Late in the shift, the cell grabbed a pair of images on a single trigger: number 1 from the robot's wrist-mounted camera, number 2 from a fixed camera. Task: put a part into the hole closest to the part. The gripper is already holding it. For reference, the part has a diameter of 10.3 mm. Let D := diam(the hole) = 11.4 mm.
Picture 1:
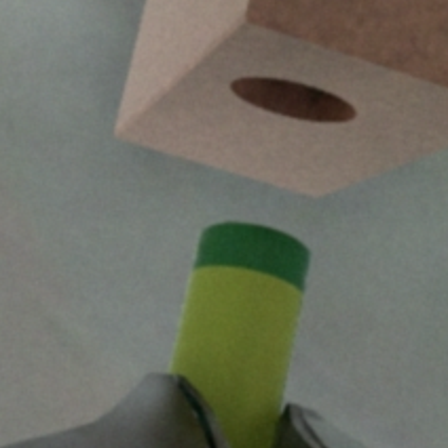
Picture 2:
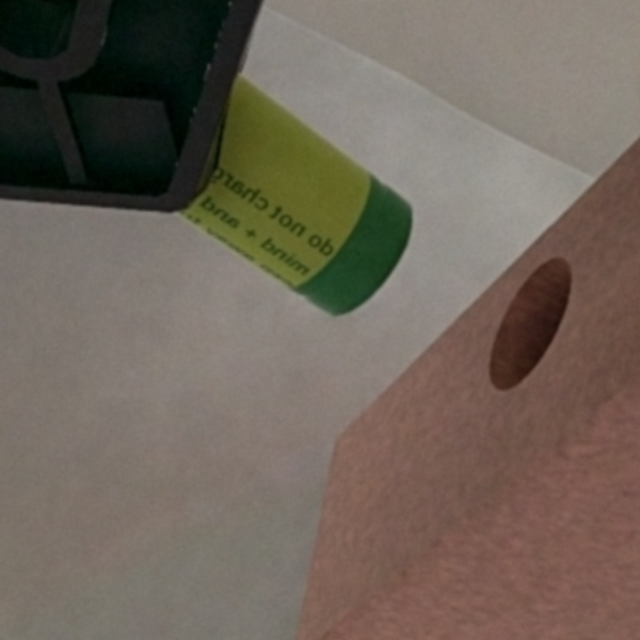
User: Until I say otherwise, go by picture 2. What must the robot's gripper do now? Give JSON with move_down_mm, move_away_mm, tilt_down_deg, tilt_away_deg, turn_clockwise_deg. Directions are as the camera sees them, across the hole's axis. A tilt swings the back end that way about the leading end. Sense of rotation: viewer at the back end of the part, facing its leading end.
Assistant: {"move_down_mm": -1.4, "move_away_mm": -1.1, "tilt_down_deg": 8, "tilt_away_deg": 6, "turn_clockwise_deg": 0}
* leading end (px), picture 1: (258, 231)
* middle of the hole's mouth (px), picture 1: (293, 100)
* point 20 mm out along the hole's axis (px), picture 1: (240, 320)
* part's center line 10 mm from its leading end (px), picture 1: (236, 337)
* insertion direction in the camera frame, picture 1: [0.23, -0.97, 0.05]
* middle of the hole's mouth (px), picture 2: (529, 323)
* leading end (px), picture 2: (382, 268)
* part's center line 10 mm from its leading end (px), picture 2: (269, 188)
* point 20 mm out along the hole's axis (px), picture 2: (290, 198)
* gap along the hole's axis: 11.7 mm
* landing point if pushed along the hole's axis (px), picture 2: (516, 337)
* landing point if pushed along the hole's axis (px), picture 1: (289, 105)
